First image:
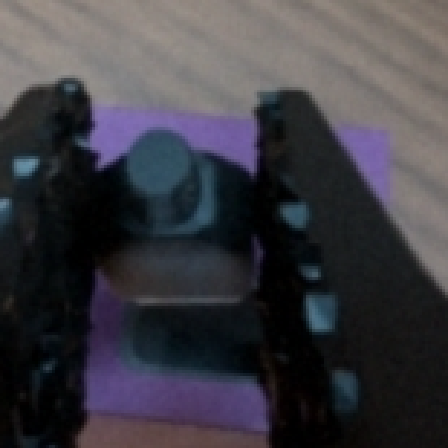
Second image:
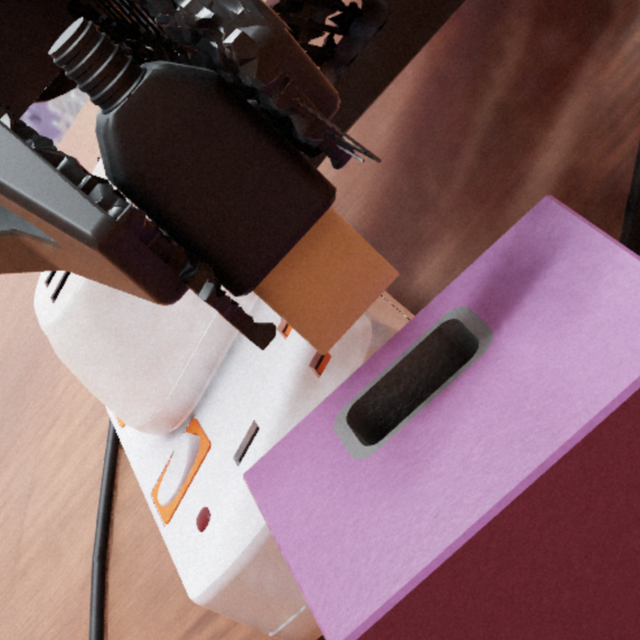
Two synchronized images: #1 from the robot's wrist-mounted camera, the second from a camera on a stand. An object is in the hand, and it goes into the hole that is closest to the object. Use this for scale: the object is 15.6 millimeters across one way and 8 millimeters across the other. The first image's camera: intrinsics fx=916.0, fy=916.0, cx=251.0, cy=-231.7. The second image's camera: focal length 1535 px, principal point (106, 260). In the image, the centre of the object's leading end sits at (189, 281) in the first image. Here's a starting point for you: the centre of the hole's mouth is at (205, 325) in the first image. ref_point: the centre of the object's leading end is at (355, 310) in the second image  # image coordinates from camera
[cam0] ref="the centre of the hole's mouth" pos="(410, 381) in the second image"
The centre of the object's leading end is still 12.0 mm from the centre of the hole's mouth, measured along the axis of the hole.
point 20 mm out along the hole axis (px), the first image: (192, 272)
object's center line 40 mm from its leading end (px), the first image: (161, 172)
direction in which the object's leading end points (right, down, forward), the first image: [0.01, 0.65, 0.76]
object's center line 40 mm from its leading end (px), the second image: (89, 57)
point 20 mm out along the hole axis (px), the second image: (297, 266)
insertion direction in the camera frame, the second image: [0.68, 0.65, 0.35]
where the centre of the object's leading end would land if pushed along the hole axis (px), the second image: (422, 379)
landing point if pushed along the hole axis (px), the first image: (197, 312)

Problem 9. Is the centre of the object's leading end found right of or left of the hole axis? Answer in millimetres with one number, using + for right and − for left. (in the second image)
1

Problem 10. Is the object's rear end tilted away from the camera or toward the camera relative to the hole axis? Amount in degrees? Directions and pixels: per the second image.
away, 5 deg

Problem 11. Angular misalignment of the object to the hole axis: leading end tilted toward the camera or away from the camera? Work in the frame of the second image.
toward

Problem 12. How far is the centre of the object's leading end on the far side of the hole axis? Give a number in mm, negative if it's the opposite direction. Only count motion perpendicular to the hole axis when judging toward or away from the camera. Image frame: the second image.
-1

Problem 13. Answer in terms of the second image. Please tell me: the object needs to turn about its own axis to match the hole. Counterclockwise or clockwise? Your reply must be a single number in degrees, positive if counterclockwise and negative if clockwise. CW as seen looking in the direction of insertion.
-7

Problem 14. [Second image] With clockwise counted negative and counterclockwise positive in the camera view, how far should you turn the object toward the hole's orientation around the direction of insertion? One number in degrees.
-7°

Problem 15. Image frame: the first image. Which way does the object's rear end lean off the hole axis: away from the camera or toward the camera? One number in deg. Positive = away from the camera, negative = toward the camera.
-5

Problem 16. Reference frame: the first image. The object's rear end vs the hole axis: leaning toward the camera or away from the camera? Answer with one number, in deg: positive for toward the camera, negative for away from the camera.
5

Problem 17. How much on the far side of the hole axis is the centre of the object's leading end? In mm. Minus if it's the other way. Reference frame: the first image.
2

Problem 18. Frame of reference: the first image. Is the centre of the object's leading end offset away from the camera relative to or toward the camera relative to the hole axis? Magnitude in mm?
away, 2 mm
